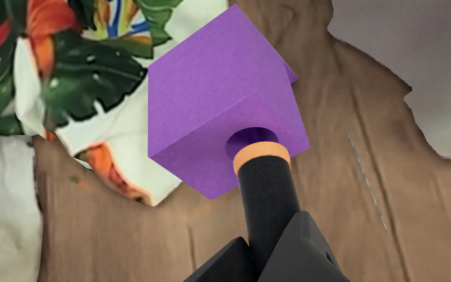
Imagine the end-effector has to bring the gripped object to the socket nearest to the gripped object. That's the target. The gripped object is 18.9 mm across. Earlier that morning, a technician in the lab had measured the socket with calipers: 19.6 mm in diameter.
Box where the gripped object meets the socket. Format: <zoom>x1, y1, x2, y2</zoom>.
<zoom>150, 42, 390, 282</zoom>
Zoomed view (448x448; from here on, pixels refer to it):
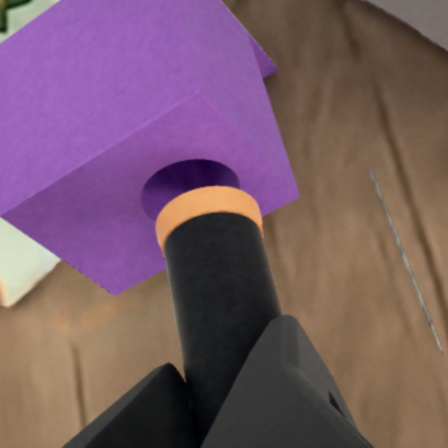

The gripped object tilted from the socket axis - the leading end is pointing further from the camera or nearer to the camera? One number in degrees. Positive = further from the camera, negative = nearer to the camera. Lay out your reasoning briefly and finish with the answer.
If it were straight, the gripped object would be seen about 50° from end-on
It's seen about 51° from end-on
Its rear end leans 51 - 50 = 1° further from the camera, so its leading end points nearer to the camera
Answer: -1

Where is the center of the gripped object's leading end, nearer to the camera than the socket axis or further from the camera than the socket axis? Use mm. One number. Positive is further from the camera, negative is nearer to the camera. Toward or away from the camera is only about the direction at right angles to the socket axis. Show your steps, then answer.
Leading end at (207,219), socket at (190,194)
Gap along the axis ≈ 11.7 mm
Pushed straight in, it lands at (197,173)
Its miss has a component of 19.6 px nearer to the camera
Scale that way ≈ 3.49 px/mm
Offset = 19.6 / 3.49 = 5.6 mm
Answer: -5.6

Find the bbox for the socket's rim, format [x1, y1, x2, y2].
[140, 159, 240, 227]

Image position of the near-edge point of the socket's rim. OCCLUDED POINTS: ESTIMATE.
(183,160)

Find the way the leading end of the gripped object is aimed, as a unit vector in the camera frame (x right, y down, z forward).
[-0.12, -0.73, 0.67]

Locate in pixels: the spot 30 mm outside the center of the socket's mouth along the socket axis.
(216,323)
